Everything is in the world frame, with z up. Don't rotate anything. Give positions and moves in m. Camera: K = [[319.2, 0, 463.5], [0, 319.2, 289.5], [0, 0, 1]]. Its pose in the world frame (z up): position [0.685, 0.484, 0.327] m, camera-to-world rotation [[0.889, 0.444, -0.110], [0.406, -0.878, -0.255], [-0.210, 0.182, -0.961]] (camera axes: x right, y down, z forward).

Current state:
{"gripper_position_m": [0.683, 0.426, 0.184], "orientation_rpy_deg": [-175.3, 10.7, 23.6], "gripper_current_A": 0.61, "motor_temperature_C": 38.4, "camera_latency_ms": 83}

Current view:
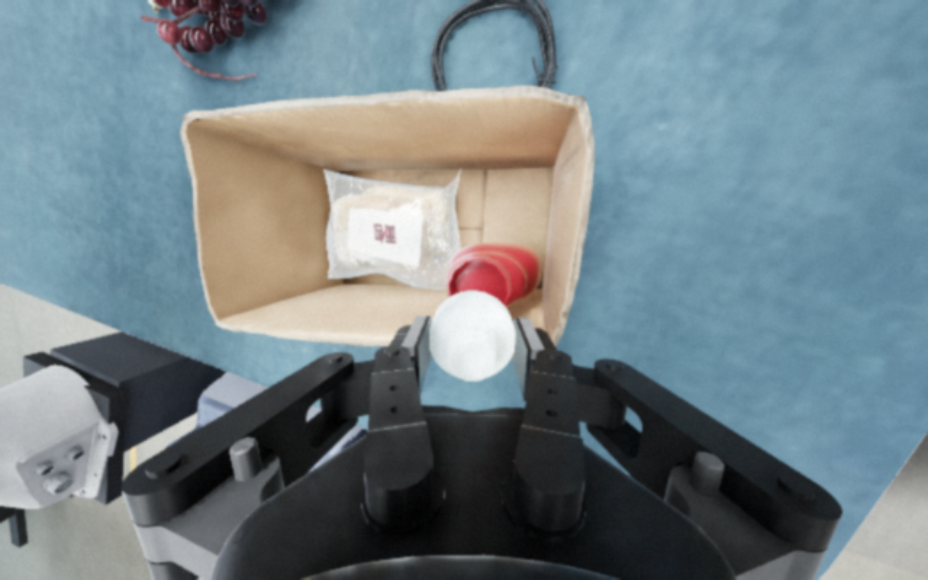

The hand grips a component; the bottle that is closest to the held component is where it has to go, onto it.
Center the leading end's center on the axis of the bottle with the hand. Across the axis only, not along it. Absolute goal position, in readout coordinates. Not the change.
[0.676, 0.442, 0.184]
